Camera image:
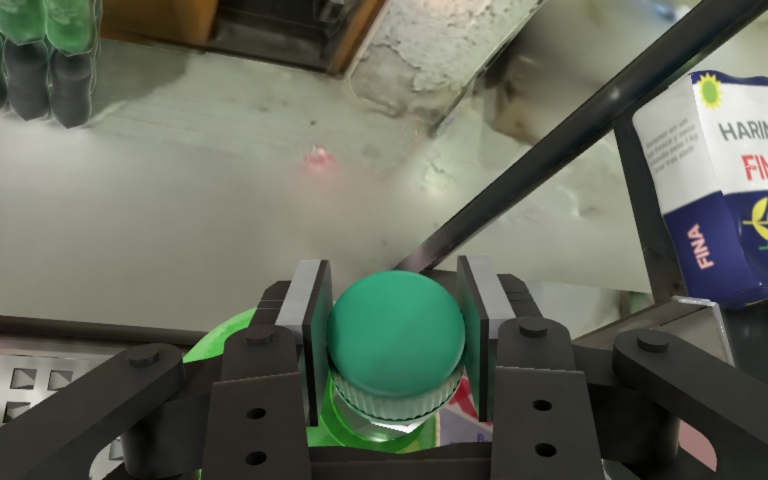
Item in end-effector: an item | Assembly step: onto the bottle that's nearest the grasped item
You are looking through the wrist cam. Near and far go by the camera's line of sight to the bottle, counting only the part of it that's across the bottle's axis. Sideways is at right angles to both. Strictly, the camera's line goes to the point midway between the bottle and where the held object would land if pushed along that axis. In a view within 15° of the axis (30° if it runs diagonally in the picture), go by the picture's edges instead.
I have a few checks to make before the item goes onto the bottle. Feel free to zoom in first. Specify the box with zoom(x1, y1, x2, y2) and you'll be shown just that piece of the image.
zoom(300, 240, 530, 470)
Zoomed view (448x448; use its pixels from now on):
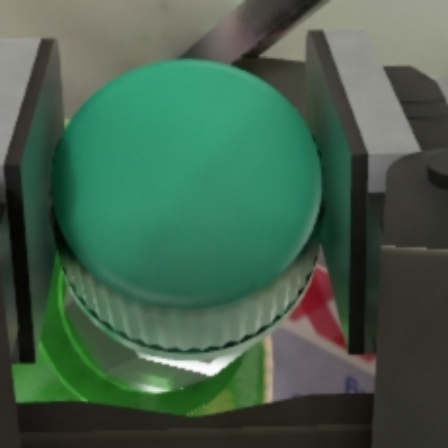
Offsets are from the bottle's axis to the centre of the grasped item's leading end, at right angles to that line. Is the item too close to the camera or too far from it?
Too close
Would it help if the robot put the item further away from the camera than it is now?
Yes
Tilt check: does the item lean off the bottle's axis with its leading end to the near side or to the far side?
far side
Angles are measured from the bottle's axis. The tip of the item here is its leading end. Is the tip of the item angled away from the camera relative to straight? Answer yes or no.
yes
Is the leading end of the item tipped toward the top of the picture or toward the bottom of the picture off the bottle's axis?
down
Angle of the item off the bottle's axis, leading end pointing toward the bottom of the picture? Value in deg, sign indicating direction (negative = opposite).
18.1
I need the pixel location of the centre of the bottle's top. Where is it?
[189, 273]
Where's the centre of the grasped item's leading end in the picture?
[188, 230]
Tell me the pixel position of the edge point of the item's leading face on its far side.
[288, 157]
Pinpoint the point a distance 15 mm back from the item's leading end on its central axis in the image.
[186, 179]
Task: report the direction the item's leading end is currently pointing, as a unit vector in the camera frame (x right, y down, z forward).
[0.03, 0.53, 0.85]
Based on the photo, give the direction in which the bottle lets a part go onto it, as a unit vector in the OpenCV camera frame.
[-0.39, 0.41, 0.83]
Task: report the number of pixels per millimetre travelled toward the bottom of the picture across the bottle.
7.9
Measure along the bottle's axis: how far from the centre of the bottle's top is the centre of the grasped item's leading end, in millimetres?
12.2 mm
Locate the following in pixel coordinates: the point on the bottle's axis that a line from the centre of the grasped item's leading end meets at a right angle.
[230, 250]
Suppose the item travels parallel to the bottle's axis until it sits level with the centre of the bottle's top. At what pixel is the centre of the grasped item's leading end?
[149, 255]
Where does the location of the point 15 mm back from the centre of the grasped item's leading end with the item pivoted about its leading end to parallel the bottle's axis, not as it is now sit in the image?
[243, 196]
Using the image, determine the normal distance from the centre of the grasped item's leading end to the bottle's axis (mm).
5.9 mm
